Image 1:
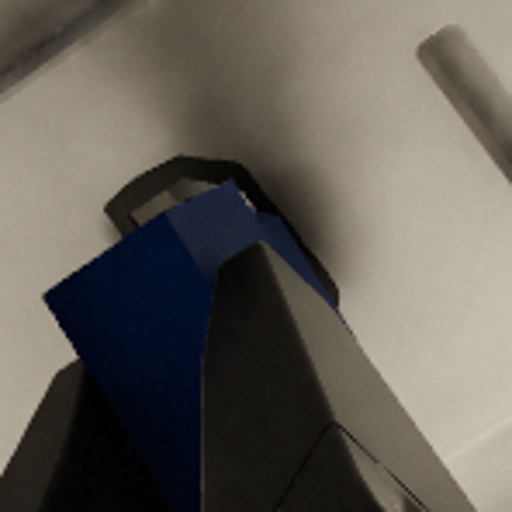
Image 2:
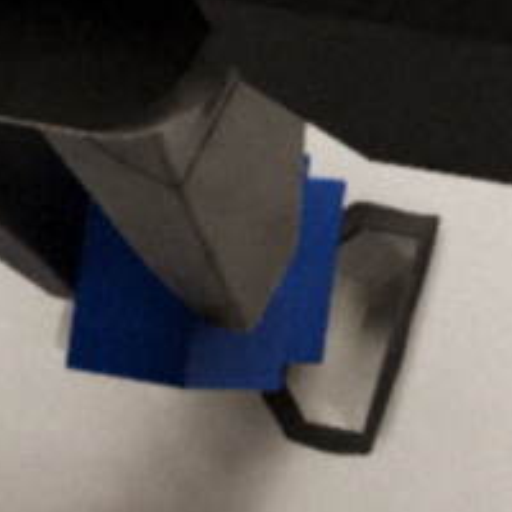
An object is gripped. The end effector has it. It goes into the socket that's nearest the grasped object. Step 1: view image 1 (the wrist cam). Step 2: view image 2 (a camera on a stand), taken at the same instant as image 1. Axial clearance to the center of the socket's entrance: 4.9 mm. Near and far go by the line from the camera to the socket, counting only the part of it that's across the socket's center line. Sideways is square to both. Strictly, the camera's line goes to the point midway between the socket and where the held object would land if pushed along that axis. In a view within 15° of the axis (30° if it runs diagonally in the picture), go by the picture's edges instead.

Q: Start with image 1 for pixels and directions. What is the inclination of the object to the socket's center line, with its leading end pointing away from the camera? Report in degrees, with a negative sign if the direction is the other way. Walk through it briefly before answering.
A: Leading end at [280, 302]
20 mm back along its center line: [200, 354]
If it were straight, that would be at [242, 409]
The difference has a component of 31.6 px closer to the camera
At about 11.65 px/mm, that's 31.6 / 11.65 = 2.7 mm
Its tail end leans asin(2.7 / 20) = 8° that way, so its leading end points farther from the camera
Answer: 8
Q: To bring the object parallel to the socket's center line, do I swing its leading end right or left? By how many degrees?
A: 13 degrees left
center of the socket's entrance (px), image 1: [233, 268]
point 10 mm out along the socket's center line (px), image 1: [213, 316]
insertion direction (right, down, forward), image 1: [0.13, -0.24, 0.96]
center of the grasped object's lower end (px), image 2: [295, 265]
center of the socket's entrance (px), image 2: [344, 325]
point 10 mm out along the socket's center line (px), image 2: [290, 293]
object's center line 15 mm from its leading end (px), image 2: [206, 261]
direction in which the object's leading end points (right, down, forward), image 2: [0.52, 0.06, 0.85]
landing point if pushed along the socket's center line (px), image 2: [321, 281]
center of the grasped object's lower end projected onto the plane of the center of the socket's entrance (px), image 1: [289, 279]
